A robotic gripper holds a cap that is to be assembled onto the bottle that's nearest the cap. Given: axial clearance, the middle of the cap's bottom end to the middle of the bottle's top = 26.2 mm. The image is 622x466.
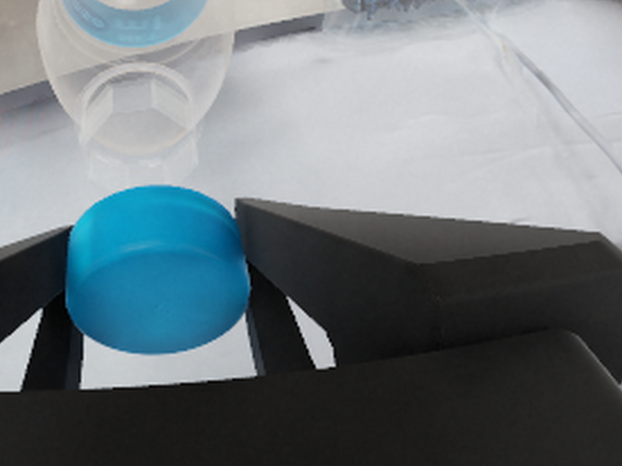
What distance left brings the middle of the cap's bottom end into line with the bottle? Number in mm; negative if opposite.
2.1

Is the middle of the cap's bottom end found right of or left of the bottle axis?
Right

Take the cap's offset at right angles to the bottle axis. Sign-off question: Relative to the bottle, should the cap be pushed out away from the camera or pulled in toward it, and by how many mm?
In toward the camera, 2.8 mm
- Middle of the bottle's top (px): (140, 153)
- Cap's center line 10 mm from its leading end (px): (157, 290)
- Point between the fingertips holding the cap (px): (157, 242)
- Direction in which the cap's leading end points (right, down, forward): [-0.07, -0.71, 0.71]
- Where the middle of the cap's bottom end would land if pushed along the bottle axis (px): (149, 163)
